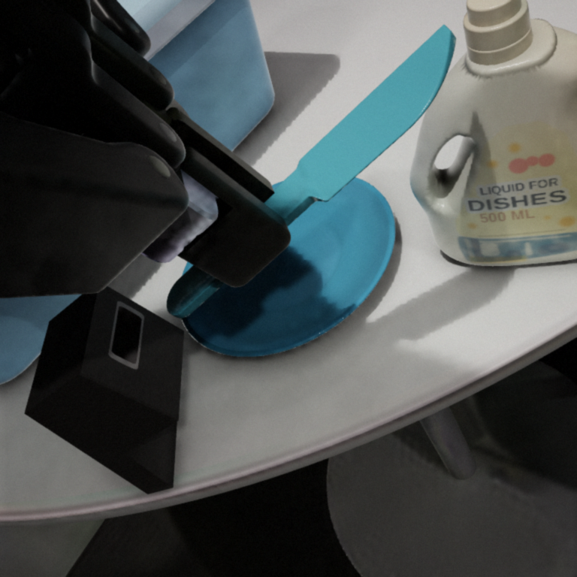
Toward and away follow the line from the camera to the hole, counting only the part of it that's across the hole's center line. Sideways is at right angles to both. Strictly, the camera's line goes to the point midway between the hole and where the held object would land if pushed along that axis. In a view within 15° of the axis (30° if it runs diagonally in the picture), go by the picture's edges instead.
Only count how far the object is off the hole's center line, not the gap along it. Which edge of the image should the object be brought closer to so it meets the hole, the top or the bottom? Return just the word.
top

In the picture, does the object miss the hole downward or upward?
It misses downward in the picture.

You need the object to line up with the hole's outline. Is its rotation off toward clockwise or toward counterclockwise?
It's off toward counterclockwise.

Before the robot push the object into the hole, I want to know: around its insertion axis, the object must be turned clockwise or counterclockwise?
Clockwise

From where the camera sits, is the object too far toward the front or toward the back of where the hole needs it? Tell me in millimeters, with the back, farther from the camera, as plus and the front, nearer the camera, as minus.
-1 mm

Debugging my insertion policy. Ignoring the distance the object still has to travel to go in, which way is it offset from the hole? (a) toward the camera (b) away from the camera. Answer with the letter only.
a

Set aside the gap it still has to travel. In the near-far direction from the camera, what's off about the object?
It's too near the camera.

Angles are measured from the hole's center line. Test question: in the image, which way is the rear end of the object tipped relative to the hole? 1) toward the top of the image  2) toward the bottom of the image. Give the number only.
1

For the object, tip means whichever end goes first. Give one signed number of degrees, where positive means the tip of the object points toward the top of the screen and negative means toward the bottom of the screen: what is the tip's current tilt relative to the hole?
-6

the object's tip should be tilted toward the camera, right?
no

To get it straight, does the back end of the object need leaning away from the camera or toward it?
Toward the camera

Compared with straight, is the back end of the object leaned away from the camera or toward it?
Away from the camera
